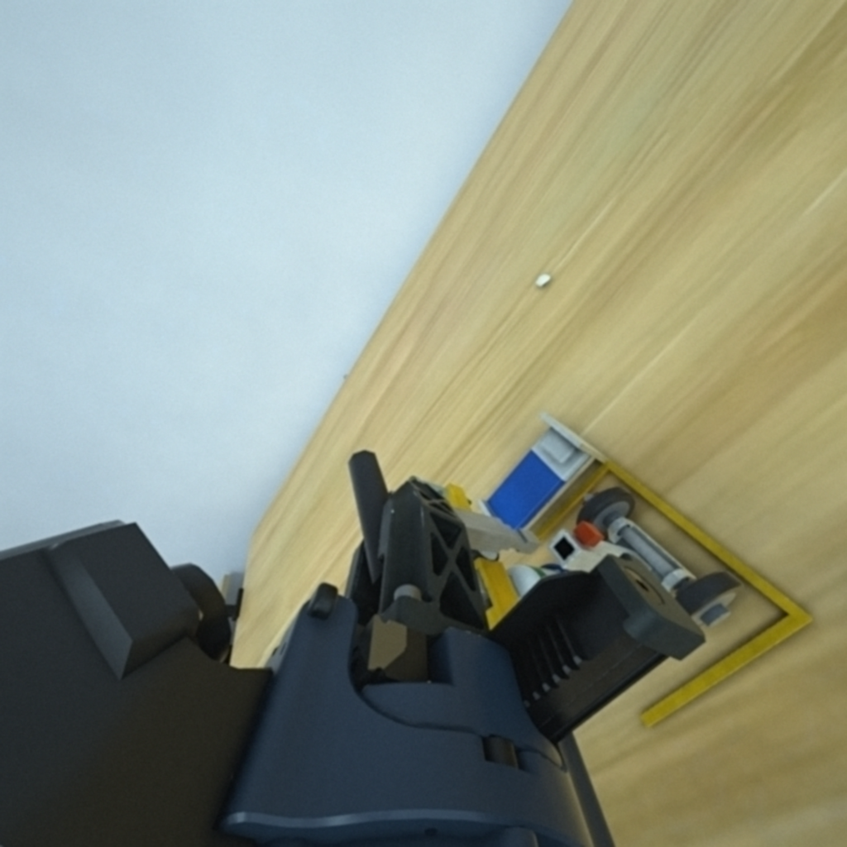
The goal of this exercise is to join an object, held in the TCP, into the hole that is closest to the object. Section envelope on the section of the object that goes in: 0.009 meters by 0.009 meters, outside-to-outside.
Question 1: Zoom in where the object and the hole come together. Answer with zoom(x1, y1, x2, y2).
zoom(490, 500, 590, 600)
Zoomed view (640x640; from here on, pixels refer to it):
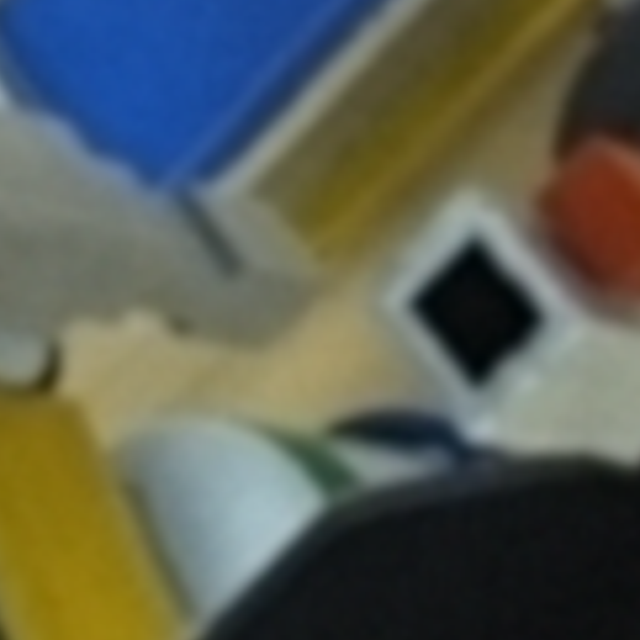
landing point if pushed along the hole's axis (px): (375, 303)
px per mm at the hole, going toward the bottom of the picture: 12.1
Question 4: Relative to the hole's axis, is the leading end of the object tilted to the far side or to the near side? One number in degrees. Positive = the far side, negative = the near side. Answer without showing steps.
0
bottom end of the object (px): (289, 281)
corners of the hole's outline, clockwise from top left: (466, 222), (549, 318), (467, 399), (390, 301)
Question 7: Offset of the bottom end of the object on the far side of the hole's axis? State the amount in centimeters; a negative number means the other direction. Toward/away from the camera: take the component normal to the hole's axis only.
0.86
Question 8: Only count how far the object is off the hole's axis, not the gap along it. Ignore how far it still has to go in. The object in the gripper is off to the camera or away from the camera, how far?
Away from the camera, 8.6 mm.
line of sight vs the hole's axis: 30°
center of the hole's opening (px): (467, 309)
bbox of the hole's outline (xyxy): [390, 222, 549, 399]
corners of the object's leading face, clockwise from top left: (290, 219), (342, 287), (288, 345), (238, 276)
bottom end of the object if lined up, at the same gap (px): (382, 287)
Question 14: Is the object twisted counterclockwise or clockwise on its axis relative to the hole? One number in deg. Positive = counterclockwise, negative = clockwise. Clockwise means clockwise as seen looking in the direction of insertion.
0
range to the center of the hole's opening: 20.2 cm
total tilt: 1°
